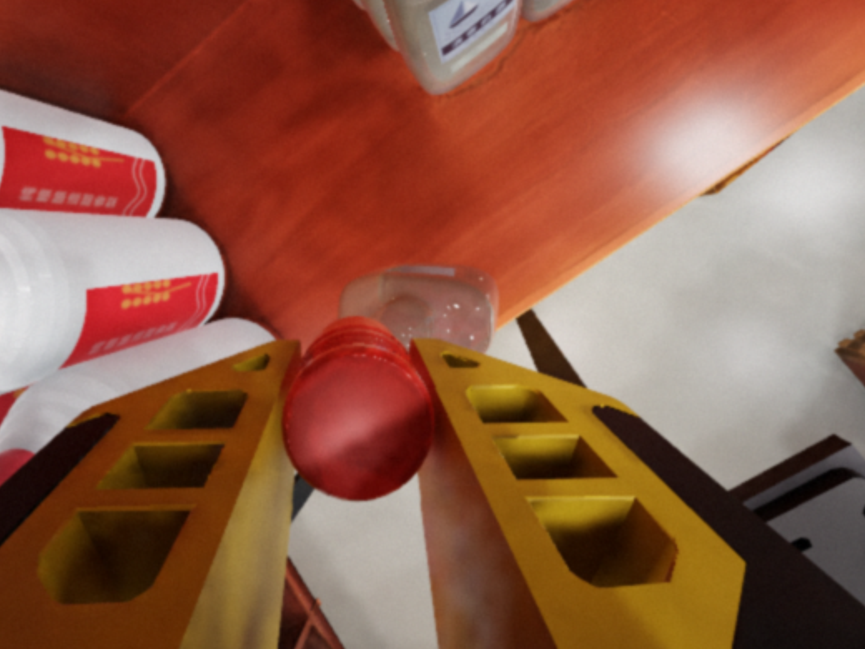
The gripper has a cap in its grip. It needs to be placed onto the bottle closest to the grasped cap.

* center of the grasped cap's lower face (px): (355, 363)
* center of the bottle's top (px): (390, 342)
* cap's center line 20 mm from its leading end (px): (356, 391)
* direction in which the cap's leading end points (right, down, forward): [-0.03, 0.03, 1.00]
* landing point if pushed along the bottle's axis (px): (384, 335)
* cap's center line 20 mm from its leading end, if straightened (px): (326, 391)
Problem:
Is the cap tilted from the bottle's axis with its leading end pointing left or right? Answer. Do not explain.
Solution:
left
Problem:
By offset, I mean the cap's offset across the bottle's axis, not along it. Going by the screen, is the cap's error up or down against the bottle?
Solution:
The error is up on the screen.
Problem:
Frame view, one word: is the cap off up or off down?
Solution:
up
